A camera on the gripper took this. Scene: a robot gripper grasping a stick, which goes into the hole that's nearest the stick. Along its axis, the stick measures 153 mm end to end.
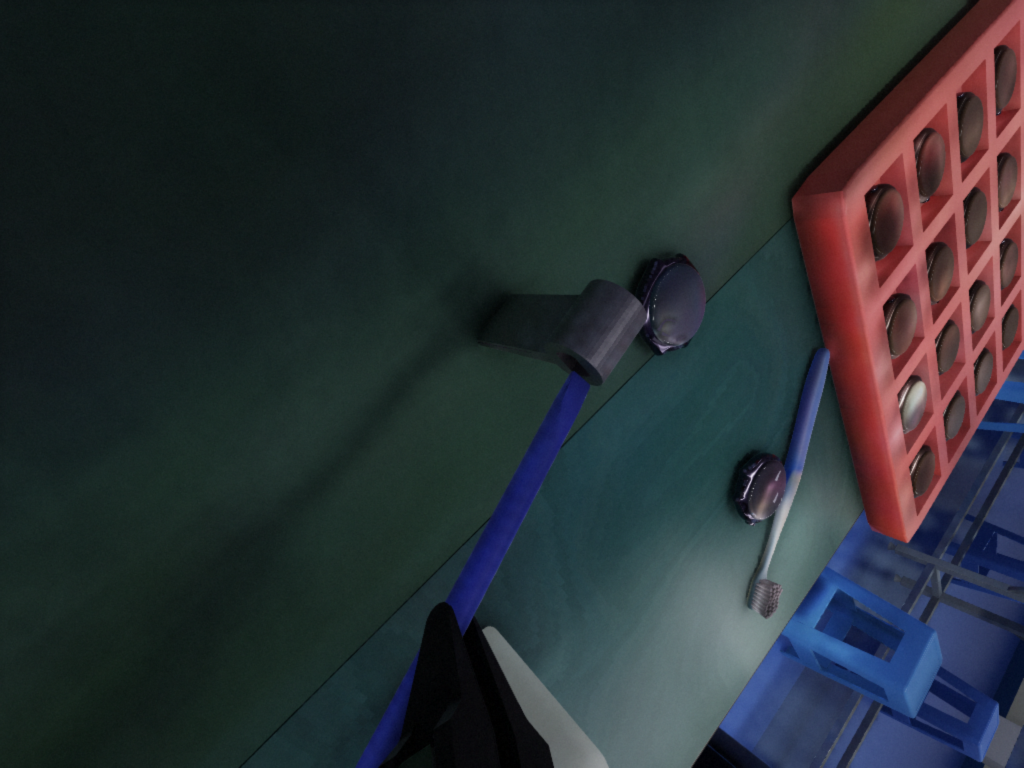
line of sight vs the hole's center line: 72 deg
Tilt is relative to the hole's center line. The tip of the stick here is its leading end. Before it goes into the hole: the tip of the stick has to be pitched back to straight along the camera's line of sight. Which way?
Toward the lens
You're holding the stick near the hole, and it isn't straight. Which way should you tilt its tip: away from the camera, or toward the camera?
toward
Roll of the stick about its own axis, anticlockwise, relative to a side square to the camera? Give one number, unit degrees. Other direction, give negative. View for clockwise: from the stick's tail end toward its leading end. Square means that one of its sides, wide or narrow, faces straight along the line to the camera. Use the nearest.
-33
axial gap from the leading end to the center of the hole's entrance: 3 mm
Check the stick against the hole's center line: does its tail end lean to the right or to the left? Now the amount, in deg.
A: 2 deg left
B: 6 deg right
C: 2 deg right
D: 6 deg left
B
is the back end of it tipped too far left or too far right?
right
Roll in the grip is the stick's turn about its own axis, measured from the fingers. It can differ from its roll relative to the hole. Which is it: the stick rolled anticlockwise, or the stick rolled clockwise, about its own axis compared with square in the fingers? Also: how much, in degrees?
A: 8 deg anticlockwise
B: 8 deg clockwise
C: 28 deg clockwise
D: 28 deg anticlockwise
A
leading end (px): (581, 377)
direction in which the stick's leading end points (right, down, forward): [0.48, -0.82, 0.31]
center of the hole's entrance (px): (572, 364)
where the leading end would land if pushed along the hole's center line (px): (586, 370)
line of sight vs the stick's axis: 67 deg
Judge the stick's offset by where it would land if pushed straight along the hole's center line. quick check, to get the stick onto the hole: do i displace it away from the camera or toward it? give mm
away from the camera, 3 mm
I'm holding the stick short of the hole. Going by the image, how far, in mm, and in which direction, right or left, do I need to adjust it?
5 mm, left
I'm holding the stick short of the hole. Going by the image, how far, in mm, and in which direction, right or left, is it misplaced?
5 mm, right
